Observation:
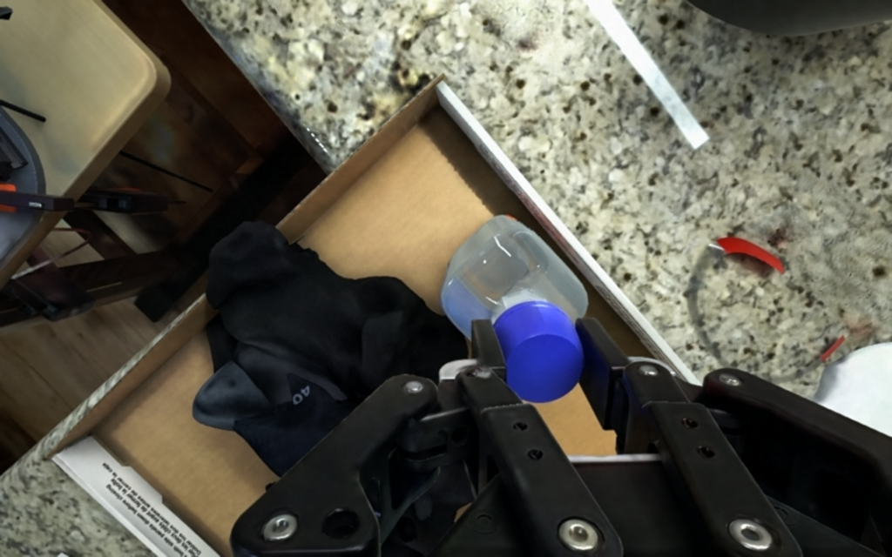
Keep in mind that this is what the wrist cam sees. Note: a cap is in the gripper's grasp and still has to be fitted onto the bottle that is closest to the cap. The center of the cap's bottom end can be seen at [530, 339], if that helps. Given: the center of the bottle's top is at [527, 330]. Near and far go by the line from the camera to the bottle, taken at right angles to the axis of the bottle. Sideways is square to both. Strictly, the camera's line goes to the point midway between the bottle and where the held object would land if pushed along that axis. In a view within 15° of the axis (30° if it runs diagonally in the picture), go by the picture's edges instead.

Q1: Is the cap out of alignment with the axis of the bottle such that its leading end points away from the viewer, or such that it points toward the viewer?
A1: toward

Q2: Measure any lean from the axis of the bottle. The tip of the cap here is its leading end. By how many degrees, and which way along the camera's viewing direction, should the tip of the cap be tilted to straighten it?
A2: 9.4° away from the camera

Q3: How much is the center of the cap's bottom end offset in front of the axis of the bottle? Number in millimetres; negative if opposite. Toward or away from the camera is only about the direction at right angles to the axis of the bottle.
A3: 0.4

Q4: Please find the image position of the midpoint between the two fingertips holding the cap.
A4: [532, 345]

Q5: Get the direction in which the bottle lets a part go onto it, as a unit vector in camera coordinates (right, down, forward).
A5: [0.04, -0.17, 0.98]

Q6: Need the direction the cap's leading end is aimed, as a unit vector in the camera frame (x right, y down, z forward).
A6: [-0.03, -0.32, 0.95]

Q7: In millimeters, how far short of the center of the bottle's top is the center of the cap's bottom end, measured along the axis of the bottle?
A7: 14.0 mm

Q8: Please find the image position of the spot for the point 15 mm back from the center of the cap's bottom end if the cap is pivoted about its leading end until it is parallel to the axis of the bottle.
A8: [536, 353]

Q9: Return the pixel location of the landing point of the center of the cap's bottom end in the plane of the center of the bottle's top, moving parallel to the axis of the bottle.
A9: [526, 329]

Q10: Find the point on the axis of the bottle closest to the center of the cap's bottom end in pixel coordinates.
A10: [531, 340]
